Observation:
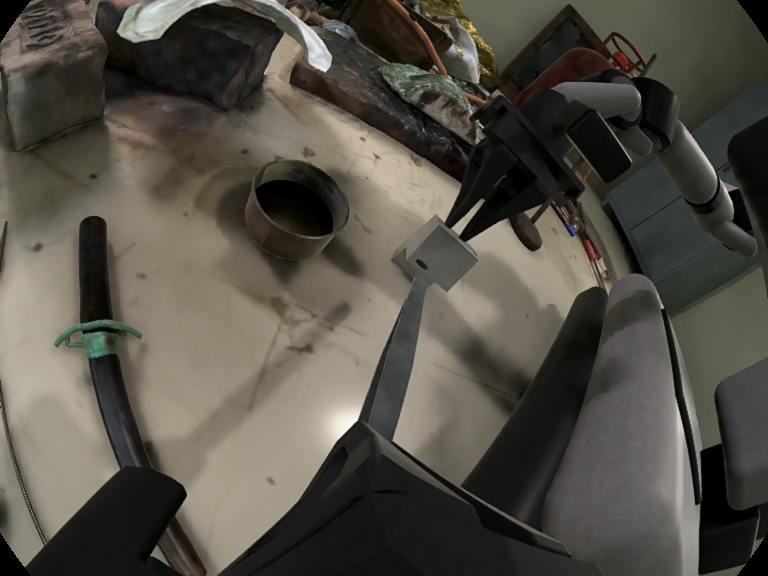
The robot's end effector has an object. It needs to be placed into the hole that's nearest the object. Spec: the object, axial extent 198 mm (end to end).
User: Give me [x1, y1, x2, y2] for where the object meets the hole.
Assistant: [380, 220, 480, 320]
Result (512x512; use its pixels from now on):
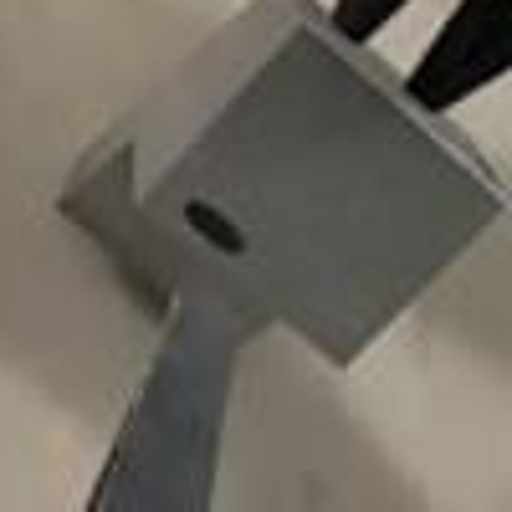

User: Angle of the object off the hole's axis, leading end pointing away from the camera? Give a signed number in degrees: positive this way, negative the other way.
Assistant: 2.4
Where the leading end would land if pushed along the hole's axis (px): [200, 225]
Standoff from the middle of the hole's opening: 33 mm
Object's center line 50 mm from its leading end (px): [164, 463]

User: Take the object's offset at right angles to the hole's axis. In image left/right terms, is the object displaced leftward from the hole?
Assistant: Yes

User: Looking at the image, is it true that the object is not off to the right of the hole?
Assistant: Yes

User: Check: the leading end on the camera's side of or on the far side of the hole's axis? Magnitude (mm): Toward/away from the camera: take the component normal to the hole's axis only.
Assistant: Camera's side, 1 mm
